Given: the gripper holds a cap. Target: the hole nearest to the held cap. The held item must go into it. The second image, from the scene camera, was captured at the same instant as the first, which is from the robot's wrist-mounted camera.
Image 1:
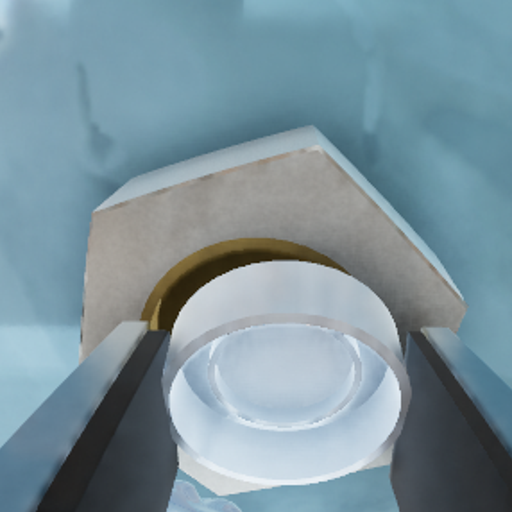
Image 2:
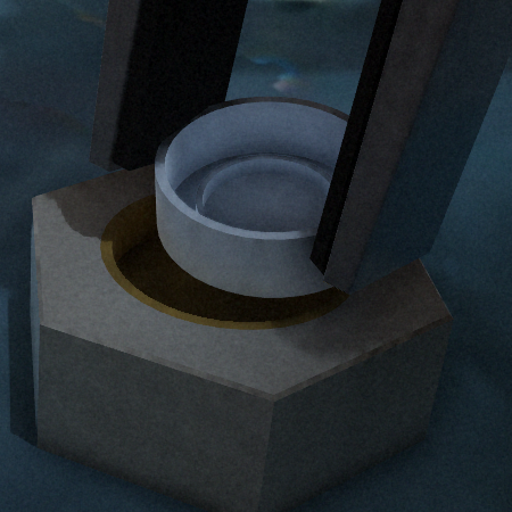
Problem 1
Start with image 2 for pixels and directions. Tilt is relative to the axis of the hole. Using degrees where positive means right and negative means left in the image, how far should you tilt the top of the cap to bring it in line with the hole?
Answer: 4°
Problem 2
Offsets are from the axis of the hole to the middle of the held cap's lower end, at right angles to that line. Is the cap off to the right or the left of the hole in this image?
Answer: The right
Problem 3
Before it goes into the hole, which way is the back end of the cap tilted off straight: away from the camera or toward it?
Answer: The back end is tilted 10° toward the camera.
